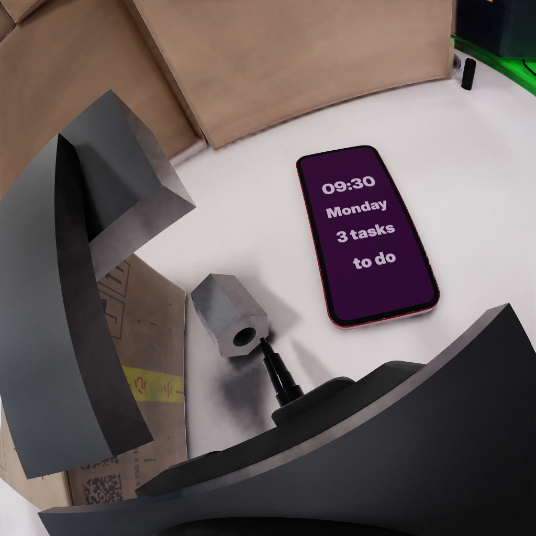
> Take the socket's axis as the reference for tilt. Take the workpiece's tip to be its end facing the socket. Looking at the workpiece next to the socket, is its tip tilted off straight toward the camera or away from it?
Its tip is tilted off toward the camera.
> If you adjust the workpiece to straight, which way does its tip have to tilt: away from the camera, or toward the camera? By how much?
Away from the camera, 2 degrees
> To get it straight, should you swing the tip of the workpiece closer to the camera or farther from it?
farther
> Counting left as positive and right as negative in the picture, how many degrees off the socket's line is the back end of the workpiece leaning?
11°
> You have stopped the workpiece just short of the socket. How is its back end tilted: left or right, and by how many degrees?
Left, 11°
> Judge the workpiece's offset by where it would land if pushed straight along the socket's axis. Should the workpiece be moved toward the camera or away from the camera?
toward the camera
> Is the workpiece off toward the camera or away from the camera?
away from the camera
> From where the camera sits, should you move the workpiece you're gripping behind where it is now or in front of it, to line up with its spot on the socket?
In front
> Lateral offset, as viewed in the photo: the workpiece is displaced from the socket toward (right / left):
Right
